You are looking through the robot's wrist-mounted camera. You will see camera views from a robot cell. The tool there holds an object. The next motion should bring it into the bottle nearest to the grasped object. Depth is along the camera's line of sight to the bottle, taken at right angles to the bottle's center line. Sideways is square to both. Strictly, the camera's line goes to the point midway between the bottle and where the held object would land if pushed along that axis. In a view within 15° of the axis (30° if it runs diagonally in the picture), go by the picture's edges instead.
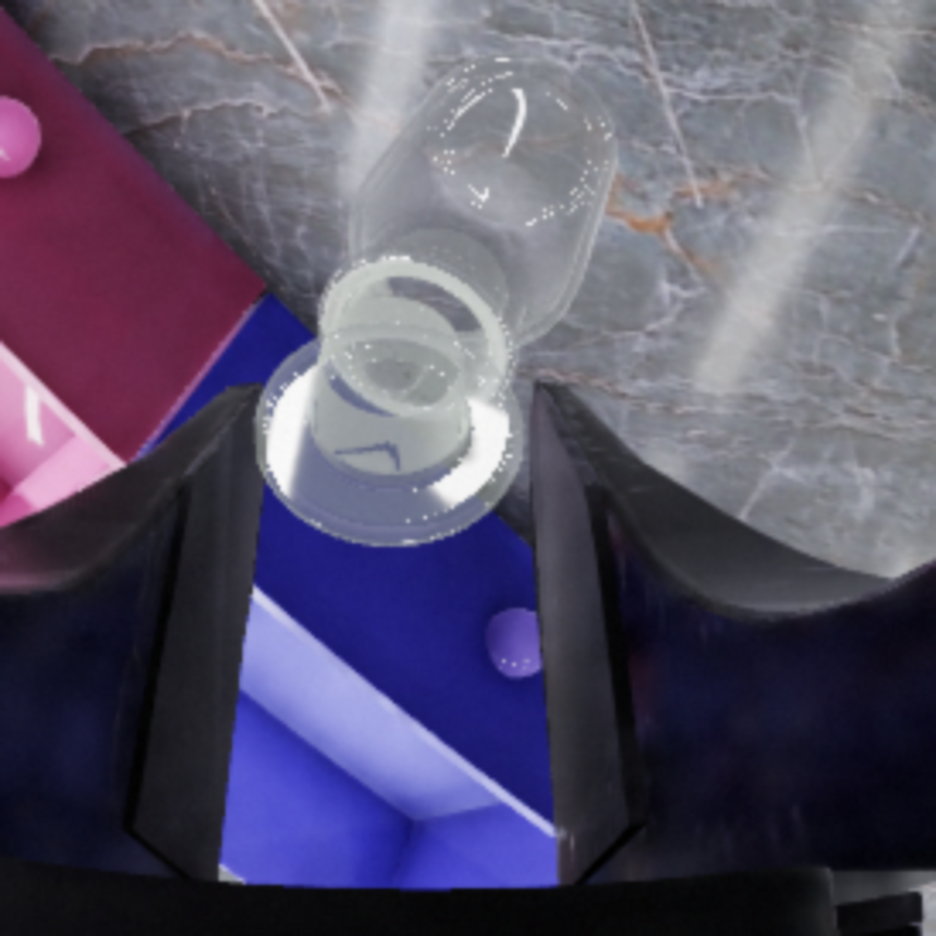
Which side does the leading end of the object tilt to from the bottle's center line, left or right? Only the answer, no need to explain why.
Left

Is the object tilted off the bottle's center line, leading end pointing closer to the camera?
No
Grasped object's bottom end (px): (391,358)
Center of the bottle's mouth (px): (413,343)
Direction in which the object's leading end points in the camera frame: [-0.01, -0.46, 0.89]
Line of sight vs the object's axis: 32°
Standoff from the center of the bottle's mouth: 5.6 mm
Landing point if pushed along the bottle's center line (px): (402,338)
